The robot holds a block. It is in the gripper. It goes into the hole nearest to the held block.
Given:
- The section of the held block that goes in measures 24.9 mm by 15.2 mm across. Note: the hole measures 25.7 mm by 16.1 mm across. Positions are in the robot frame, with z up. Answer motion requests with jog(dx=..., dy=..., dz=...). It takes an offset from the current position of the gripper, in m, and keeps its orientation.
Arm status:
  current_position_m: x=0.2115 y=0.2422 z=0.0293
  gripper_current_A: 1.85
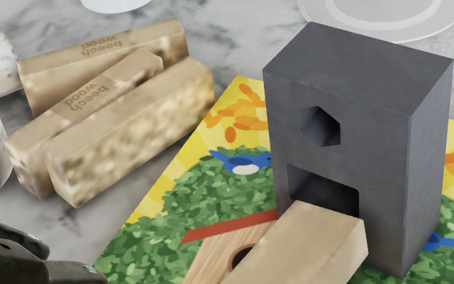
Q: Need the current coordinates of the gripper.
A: x=0.2115 y=0.2422 z=0.0293
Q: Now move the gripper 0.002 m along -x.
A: jog(dx=-0.0020, dy=0.0000, dz=0.0000)
